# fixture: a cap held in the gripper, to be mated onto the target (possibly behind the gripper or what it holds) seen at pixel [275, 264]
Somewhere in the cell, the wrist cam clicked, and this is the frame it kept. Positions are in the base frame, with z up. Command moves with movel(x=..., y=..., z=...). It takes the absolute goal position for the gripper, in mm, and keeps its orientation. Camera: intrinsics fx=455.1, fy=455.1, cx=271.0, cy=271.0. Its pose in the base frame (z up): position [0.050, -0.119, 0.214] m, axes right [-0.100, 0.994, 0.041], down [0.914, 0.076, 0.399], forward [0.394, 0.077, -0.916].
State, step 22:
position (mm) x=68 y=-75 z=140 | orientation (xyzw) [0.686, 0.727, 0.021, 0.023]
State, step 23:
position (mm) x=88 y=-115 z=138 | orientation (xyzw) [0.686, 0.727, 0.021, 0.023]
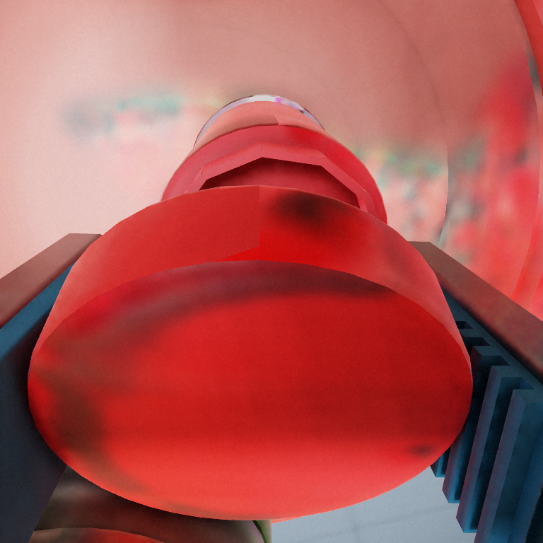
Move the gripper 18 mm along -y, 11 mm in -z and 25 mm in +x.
movel(x=113, y=-133, z=127)
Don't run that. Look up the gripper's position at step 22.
x=68 y=-75 z=140
